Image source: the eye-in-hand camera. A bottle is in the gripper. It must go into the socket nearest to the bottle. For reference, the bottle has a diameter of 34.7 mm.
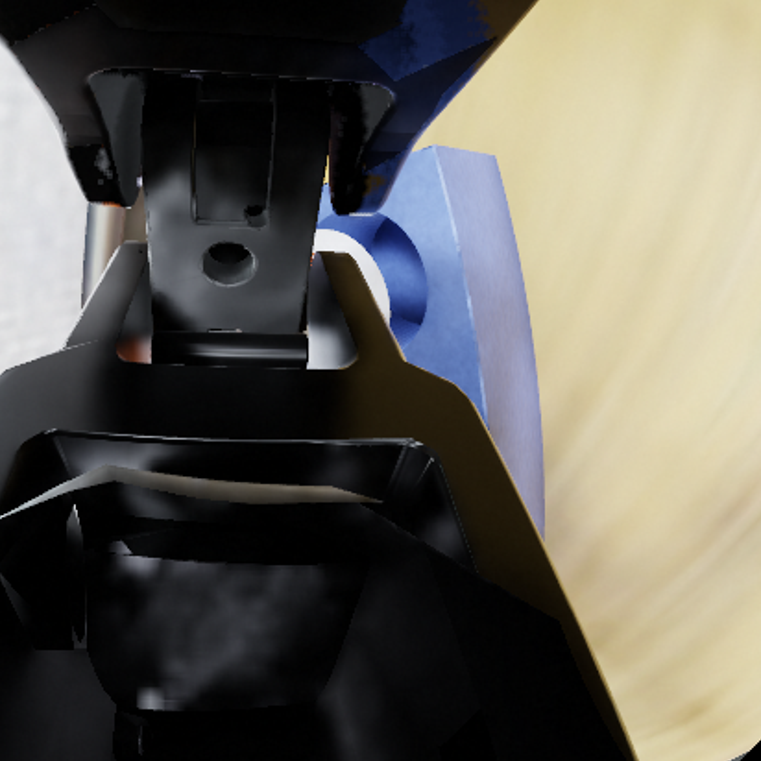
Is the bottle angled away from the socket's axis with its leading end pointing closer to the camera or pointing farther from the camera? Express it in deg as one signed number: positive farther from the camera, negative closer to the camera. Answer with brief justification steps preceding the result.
If it were straight, the bottle would be seen about 40° from end-on
It's seen about 44° from end-on
Its tail end leans 44 - 40 = 4° farther from the camera, so its leading end points closer to the camera
Answer: -4

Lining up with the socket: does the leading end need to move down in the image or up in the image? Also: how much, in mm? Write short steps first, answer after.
Leading end at x=331, y=302, socket at x=357, y=285
Gap along the axis ≈ 9.8 mm
Pushed straight in, it lands at x=354, y=294
Its miss has a component of 7.2 px down in the image
Scale that way ≈ 3.99 px/mm
Offset = 7.2 / 3.99 = 1.8 mm
Answer: Up, 1.8 mm

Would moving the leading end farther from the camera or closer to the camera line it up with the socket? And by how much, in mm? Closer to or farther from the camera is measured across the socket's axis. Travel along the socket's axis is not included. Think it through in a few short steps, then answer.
Leading end at x=331, y=302, socket at x=357, y=285
Gap along the axis ≈ 9.8 mm
Pushed straight in, it lands at x=354, y=294
Its miss has a component of 5.7 px farther from the camera
Scale that way ≈ 3.2 px/mm
Offset = 5.7 / 3.2 = 1.8 mm
Answer: Closer, 1.8 mm

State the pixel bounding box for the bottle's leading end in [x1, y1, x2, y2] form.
[281, 229, 391, 372]

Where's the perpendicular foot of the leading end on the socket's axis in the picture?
x=334, y=293

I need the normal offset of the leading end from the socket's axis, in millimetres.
2.6 mm
